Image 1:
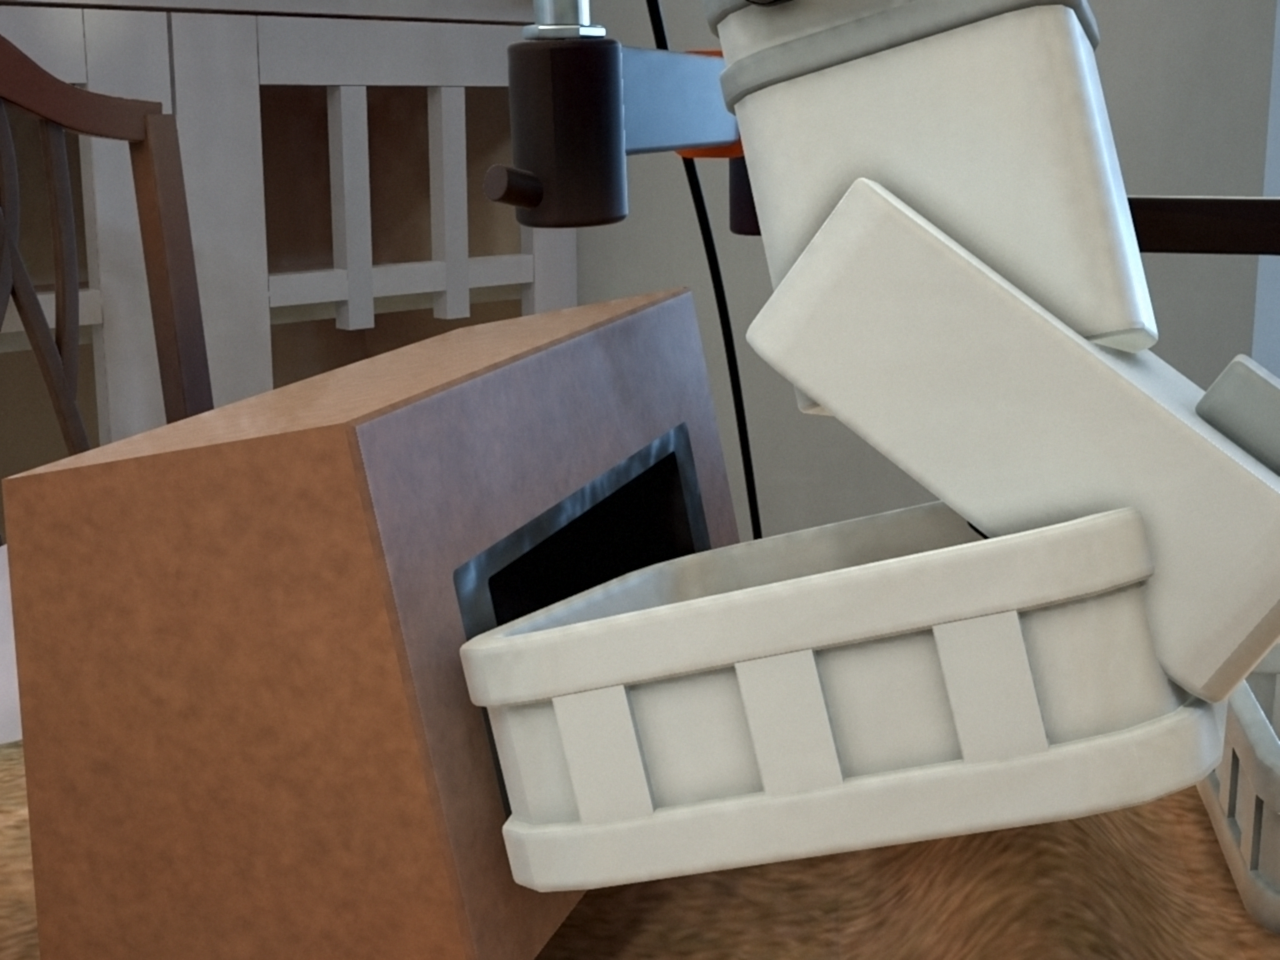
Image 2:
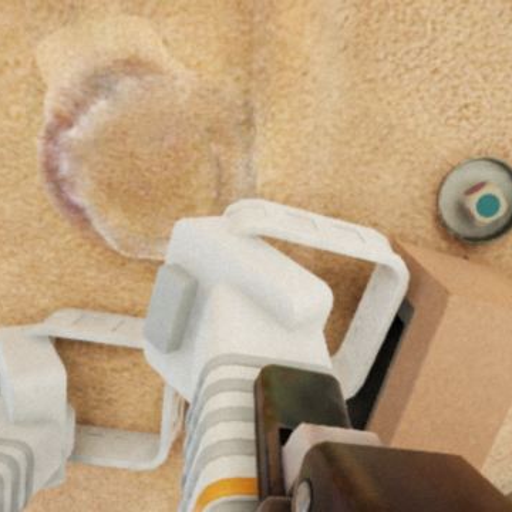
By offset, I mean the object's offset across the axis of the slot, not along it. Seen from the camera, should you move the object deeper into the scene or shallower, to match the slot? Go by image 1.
Deeper
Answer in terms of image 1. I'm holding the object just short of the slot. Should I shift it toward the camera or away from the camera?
I should shift it away from the camera.
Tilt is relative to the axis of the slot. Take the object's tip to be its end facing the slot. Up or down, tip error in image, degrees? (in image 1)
Down 5°
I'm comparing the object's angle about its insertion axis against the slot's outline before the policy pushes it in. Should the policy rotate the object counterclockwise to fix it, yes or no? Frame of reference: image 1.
Yes.
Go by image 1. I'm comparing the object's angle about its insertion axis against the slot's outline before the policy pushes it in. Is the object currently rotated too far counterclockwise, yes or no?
No.
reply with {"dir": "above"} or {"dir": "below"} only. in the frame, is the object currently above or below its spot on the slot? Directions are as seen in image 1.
{"dir": "below"}
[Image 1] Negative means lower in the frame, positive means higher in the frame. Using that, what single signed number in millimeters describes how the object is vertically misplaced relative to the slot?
-12.8 mm
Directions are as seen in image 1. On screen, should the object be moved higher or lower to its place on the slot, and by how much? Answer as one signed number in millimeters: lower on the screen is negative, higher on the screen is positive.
+12.8 mm
